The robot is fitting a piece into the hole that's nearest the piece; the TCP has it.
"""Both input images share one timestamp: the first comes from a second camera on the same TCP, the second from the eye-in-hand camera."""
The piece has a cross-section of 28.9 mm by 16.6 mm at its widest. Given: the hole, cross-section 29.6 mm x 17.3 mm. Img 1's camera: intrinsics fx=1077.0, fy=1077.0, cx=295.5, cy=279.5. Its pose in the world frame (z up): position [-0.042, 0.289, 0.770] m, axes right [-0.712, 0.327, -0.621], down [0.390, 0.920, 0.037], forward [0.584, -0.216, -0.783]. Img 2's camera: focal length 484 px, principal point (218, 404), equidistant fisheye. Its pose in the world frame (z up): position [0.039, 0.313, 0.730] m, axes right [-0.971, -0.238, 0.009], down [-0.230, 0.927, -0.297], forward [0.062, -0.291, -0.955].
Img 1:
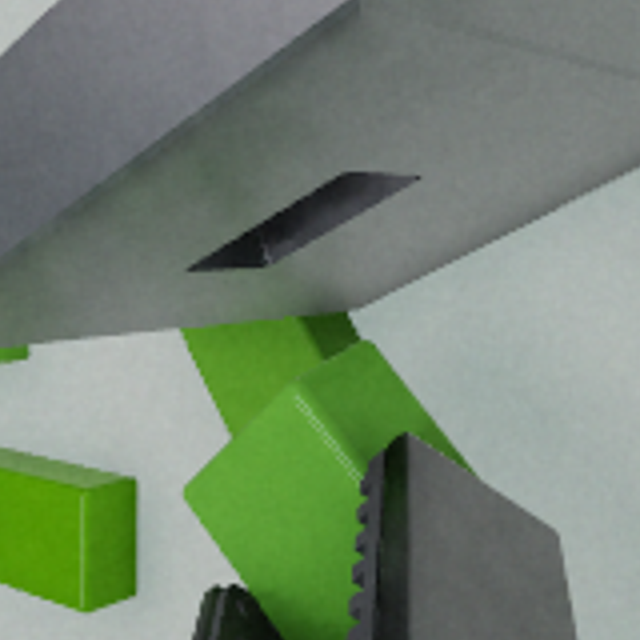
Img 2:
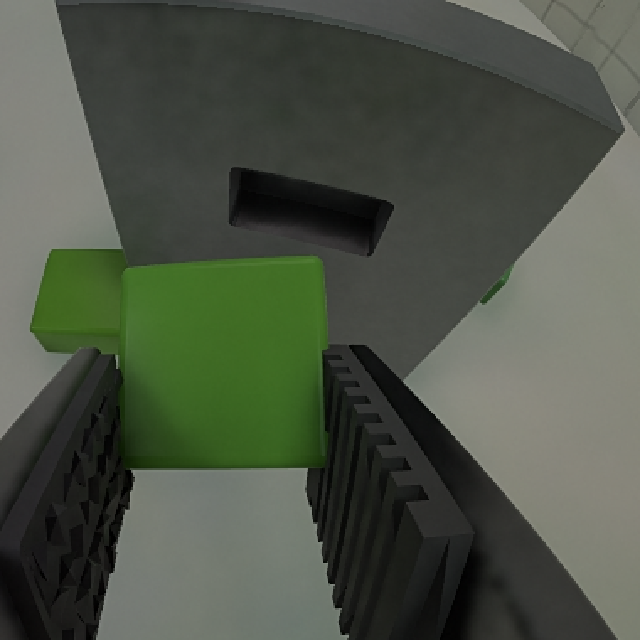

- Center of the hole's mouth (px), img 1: (301, 224)
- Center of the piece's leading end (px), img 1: (270, 414)
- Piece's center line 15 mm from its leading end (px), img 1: (342, 511)
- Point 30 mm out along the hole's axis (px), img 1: (381, 445)
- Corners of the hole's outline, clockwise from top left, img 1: (180, 272), (345, 171), (425, 176), (266, 267)
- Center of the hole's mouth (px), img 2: (306, 213)
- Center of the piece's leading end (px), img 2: (226, 278)
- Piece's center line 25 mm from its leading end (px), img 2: (228, 441)
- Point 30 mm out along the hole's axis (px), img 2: (276, 356)
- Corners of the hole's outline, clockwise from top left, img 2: (229, 165), (396, 203), (370, 258), (228, 225)
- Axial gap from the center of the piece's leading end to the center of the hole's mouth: 21.7 mm
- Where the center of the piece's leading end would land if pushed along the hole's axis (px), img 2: (254, 180)
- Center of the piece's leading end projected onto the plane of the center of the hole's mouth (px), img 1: (217, 257)

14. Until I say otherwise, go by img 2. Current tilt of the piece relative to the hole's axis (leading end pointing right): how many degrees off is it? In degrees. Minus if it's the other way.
-15

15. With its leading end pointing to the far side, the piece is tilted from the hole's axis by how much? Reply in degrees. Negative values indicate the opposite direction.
-11

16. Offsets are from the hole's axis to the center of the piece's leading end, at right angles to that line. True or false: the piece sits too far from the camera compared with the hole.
False

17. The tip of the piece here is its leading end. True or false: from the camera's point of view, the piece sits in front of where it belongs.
True

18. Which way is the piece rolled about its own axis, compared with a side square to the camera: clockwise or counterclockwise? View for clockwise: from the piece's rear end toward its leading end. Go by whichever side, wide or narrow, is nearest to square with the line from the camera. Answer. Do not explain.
Counterclockwise

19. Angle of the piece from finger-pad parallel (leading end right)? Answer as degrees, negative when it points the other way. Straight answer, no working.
0

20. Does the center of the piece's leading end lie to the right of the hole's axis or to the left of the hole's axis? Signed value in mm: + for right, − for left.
-10.6

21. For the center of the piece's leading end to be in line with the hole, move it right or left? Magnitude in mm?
Right, 10.6 mm

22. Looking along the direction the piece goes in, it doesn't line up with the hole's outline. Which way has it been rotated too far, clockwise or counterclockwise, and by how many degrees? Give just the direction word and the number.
counterclockwise 7

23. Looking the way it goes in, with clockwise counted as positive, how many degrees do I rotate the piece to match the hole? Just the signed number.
+7

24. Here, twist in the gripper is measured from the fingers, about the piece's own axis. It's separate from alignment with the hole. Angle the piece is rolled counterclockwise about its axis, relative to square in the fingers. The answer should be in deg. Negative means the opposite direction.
8

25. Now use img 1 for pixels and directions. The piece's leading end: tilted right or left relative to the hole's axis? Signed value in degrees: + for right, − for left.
-18
